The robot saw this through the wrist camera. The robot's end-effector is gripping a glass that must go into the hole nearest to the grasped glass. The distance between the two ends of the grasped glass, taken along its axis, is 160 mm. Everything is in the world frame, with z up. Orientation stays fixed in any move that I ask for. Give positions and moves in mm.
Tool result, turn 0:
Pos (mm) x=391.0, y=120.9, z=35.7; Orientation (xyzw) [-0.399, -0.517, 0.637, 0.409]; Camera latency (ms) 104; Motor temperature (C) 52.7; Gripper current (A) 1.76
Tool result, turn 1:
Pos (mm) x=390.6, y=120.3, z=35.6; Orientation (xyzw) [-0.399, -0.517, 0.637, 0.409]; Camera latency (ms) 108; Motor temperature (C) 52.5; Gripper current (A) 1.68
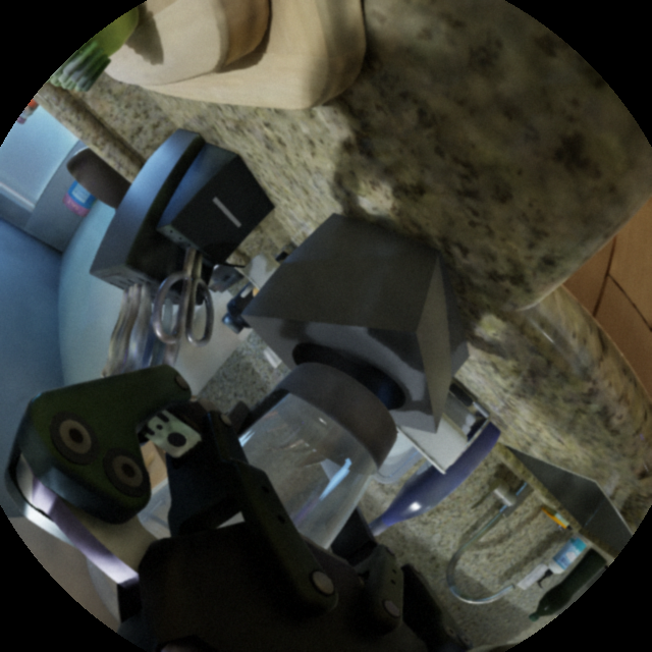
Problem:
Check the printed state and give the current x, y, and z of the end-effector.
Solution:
x=390.6, y=120.3, z=35.6
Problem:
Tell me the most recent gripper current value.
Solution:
1.68 A
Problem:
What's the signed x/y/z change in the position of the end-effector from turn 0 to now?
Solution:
x=-0.4, y=-0.6, z=-0.1
